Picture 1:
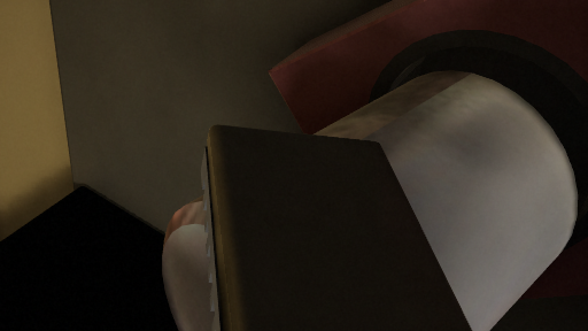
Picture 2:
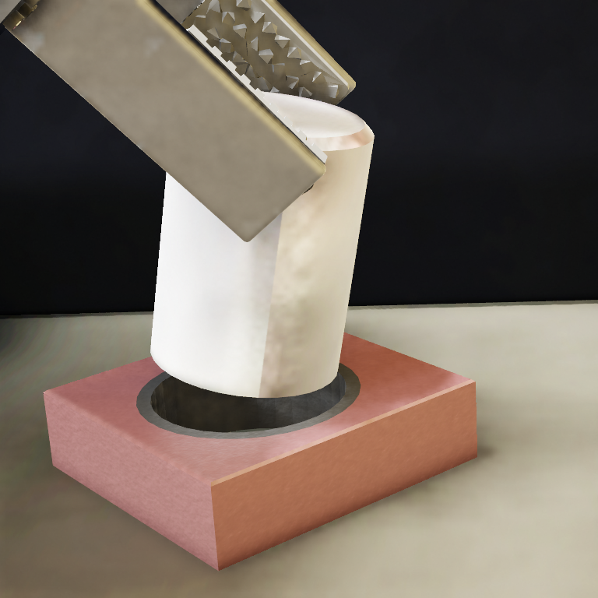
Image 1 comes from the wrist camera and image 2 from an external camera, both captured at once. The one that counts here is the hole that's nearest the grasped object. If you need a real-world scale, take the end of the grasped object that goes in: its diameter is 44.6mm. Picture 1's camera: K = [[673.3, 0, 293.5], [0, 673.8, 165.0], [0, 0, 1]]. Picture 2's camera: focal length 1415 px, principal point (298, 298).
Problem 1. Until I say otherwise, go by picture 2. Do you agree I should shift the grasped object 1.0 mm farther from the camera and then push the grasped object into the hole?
Not yet. That move goes the wrong way. Tilt the grasped object's rear end 11° left and 2° farther from the camera, pivoting on its leading end. Move the grasped object 1.0 mm closer to the camera. Then guide it straight in.
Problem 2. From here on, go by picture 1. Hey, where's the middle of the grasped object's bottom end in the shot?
(469, 175)
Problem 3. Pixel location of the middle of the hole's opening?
(481, 152)
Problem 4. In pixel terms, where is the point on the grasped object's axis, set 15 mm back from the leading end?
(426, 209)
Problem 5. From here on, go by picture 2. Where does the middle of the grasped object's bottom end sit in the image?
(244, 361)
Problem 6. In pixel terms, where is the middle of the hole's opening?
(248, 391)
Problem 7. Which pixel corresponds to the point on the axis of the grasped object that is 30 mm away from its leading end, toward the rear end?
(258, 241)
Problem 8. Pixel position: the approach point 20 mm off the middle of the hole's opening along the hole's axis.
(242, 311)
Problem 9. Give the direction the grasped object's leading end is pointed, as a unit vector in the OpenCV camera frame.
[-0.13, 0.93, 0.35]
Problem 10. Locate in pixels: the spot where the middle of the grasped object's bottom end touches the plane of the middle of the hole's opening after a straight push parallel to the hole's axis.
(246, 389)
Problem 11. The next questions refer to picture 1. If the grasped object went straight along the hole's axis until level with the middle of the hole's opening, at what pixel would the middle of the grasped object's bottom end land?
(482, 157)
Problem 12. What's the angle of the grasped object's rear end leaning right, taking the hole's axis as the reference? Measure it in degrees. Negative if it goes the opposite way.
-11
